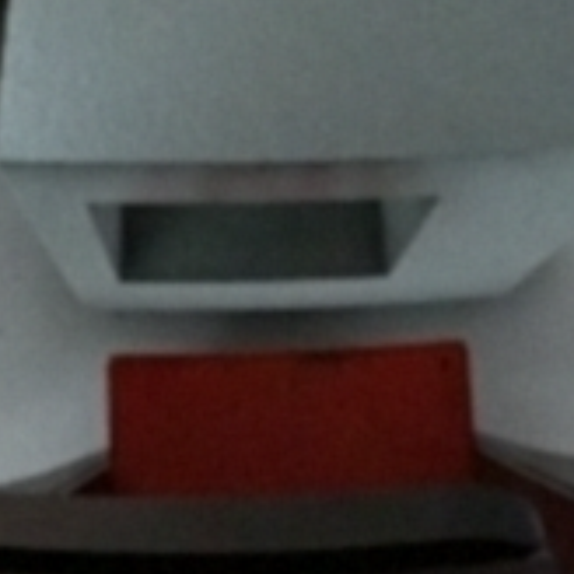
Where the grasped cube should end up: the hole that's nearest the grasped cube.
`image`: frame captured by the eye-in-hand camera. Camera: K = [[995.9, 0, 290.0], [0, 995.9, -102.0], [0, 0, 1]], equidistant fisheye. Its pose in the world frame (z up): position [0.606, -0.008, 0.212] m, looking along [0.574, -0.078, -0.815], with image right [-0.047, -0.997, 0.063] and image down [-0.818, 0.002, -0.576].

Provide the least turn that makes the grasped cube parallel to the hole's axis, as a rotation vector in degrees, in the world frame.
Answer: [0, 8, 0]
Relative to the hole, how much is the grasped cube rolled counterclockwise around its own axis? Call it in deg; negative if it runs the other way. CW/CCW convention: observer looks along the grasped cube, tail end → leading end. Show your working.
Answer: Across its leading end, its midline runs from [131, 357] to [442, 343]
Matched to the hole, that would run from [130, 356] to [440, 344]
So it's rolled about 4° counterclockwise
=> 4
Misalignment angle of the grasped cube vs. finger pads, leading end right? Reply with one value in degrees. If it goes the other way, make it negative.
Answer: 0
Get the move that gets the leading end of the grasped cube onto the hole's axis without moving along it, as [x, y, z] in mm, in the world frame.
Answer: [0.0, 3.9, 0.5]
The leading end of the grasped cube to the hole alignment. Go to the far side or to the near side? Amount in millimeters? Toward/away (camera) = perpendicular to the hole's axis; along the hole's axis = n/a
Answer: Unclear from this view: somewhere between 5.0 mm to the near side and 5.0 mm to the far side. A closer look or another angle would help.
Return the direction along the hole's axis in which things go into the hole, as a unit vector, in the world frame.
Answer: [1.00, 0.00, 0.00]
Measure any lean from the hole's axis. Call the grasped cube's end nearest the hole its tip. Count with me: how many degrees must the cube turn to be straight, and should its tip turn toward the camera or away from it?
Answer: 8 degrees, away from the camera.
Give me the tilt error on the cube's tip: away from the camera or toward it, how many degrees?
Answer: Toward the camera, 8°
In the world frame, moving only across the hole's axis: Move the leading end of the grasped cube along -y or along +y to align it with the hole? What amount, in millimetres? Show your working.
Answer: Move right ≈ -3.9 mm, along [0.00, -1.00, 0.06]
Move to the far side ≈ -0.8 mm, along [0.00, -0.06, -1.00]
y: -3.9 × -1.0 + -0.8 × -0.06 = 3.9 mm
=> +y, 3.9 mm
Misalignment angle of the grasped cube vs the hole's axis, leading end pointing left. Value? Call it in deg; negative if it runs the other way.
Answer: 0
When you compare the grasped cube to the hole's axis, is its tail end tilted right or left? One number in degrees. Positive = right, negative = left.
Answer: 0
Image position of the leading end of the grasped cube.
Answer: [287, 354]
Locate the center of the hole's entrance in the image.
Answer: [258, 248]
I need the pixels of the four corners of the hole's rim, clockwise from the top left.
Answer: [84, 201], [442, 194], [388, 277], [118, 283]
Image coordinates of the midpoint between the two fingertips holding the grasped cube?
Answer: [284, 459]
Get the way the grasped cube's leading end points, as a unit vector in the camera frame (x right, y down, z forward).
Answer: [-0.04, -0.89, 0.46]
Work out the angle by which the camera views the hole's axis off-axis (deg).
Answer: 75°
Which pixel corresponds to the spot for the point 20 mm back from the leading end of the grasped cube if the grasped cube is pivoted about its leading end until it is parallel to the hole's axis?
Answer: [293, 475]
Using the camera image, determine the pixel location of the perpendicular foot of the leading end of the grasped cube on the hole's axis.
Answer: [262, 354]
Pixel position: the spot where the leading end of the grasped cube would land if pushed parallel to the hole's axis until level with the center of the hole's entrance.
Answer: [282, 248]
